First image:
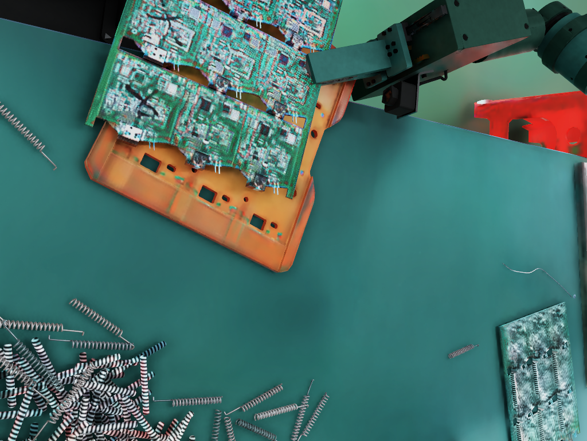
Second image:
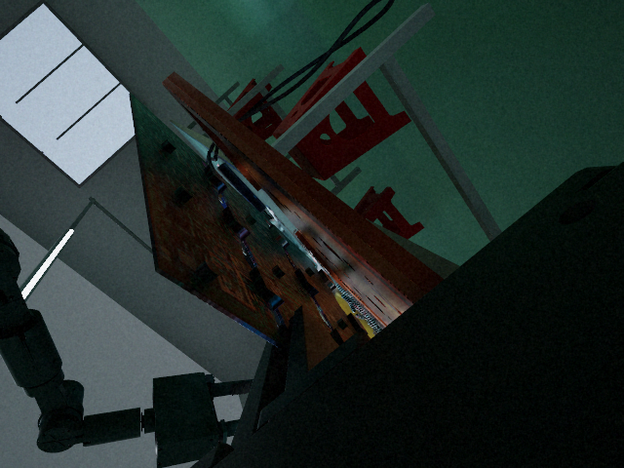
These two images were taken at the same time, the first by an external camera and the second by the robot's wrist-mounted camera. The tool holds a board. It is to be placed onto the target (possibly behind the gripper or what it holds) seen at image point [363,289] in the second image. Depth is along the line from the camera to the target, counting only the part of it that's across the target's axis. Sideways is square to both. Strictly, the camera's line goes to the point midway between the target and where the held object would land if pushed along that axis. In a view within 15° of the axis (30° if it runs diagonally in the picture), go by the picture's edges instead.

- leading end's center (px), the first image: (233, 69)
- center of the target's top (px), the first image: (248, 105)
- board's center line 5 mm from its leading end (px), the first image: (235, 67)
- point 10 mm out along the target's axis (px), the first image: (254, 102)
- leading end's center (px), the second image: (297, 273)
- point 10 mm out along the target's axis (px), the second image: (348, 303)
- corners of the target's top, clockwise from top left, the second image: (183, 97), (459, 333), (516, 452), (338, 277)
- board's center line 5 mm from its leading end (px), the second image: (289, 280)
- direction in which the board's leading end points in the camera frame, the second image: [0.75, -0.66, -0.08]
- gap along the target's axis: 19 mm
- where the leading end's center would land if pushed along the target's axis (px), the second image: (322, 249)
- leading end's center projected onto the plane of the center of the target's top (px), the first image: (222, 77)
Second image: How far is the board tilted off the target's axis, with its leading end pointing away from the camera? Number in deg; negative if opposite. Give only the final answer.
-8
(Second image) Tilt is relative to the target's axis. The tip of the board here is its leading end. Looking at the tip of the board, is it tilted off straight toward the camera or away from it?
Toward
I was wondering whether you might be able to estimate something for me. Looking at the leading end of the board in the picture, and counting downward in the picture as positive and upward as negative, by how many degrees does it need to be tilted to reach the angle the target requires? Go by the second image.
-3°
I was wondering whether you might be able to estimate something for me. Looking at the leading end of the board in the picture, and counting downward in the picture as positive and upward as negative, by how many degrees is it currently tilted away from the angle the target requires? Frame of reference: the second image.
+3°
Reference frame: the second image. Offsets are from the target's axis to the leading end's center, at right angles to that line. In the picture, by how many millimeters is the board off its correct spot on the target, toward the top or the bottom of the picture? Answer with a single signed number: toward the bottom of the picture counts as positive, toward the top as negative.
-29 mm
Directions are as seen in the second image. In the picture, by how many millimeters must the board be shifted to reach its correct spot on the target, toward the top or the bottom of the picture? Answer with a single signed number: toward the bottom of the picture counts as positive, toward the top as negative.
+29 mm
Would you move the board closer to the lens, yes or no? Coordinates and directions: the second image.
Yes
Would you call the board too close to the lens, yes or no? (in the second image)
No
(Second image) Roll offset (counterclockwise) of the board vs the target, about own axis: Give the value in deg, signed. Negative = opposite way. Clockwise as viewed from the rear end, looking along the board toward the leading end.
8
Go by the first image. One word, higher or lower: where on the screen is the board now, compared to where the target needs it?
higher
